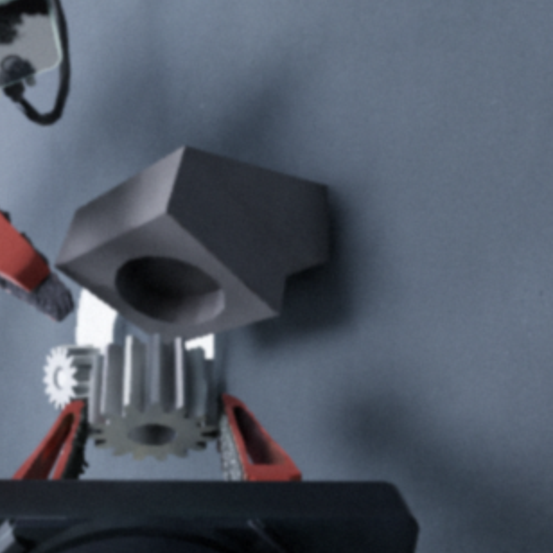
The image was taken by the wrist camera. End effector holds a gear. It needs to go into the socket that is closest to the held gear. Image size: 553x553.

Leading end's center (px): x=153, y=368
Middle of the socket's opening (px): x=169, y=292
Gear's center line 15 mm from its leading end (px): x=152, y=407
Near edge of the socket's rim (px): x=177, y=259
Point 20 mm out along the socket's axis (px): x=158, y=335
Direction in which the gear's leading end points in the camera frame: [-0.02, -0.83, 0.55]
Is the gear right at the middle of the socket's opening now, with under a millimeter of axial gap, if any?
No
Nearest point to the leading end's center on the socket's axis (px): x=145, y=383
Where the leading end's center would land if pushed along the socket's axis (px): x=178, y=274
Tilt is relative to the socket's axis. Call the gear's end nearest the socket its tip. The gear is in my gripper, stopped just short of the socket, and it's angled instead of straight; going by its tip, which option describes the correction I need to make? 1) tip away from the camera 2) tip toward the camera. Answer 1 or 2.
2
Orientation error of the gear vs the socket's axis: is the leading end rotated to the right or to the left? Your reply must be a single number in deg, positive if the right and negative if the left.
-12
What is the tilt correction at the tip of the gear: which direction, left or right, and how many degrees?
Right, 12°
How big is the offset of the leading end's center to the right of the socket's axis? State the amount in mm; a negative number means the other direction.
1
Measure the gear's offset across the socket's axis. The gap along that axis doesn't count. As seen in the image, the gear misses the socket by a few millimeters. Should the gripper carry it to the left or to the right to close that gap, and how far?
To the left, 1 mm
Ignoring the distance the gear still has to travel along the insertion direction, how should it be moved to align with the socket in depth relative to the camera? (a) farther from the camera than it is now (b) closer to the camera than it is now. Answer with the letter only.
a
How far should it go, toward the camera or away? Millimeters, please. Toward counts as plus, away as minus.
-14 mm
